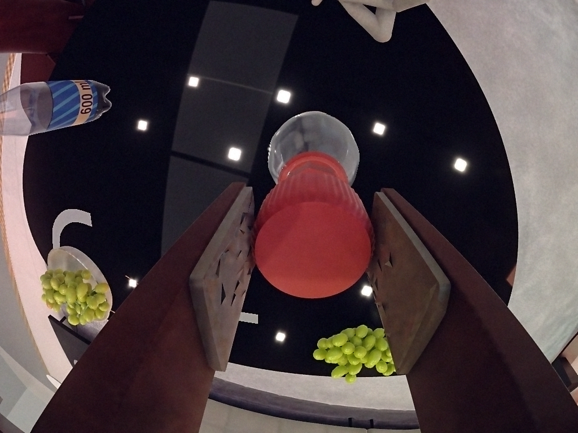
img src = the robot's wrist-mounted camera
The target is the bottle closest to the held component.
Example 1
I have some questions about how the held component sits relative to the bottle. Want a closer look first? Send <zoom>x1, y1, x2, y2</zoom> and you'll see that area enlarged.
<zoom>230, 130, 420, 320</zoom>
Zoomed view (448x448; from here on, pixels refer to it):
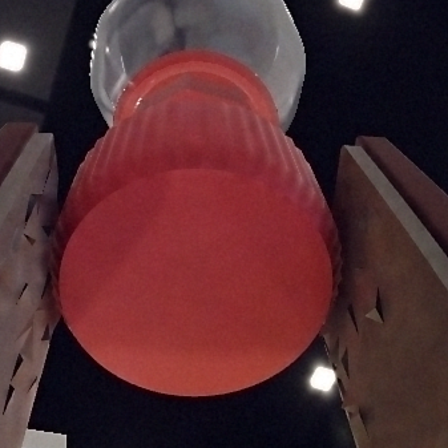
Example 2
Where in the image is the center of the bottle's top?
(195, 162)
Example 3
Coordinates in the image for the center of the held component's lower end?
(194, 220)
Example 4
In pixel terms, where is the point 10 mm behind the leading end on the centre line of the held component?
(195, 264)
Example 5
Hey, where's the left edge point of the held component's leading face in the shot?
(69, 217)
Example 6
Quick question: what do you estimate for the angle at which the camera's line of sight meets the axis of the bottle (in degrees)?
20
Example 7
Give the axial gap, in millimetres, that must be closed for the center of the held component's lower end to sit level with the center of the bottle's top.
29.2 mm
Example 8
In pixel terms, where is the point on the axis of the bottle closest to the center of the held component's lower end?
(192, 243)
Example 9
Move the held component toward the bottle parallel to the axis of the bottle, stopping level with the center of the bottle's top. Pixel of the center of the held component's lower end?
(196, 144)
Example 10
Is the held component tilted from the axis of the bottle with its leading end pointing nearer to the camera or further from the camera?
Nearer
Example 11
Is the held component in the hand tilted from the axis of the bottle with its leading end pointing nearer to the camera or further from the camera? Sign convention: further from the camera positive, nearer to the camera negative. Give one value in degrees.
-3
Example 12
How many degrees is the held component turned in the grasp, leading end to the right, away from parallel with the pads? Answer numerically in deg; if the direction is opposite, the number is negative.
1
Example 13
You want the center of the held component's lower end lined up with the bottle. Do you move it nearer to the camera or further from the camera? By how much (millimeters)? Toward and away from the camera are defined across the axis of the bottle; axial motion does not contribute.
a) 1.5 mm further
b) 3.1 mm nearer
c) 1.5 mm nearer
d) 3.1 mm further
d
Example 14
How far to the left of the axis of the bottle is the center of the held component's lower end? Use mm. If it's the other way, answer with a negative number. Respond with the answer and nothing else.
-0.1
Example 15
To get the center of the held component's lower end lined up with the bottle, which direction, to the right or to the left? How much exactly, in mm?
0.1 mm left
